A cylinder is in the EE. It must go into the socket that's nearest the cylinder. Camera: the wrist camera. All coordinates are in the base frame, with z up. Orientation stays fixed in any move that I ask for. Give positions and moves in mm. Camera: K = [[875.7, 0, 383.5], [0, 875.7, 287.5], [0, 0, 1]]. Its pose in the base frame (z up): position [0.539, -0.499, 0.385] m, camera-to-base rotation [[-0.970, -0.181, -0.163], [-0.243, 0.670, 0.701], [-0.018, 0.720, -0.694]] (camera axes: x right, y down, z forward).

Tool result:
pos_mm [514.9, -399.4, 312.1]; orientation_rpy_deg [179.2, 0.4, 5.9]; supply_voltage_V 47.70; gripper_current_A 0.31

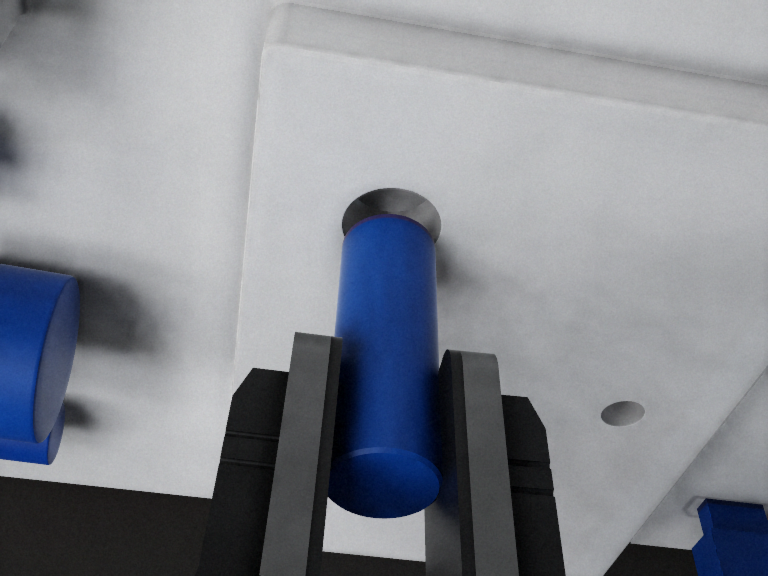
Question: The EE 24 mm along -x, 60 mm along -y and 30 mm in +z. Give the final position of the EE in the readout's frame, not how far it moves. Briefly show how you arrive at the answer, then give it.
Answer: Now at [514.9, -399.4, 312.1]
Move by [-24.0, -60.0, 30.0]
x: 514.9 - 24.0 = 490.9
y: -399.4 - 60.0 = -459.4
z: 312.1 + 30.0 = 342.1
=> [490.9, -459.4, 342.1]
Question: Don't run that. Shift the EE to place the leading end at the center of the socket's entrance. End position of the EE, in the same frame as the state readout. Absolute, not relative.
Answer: [515.5, -403.8, 311.3]
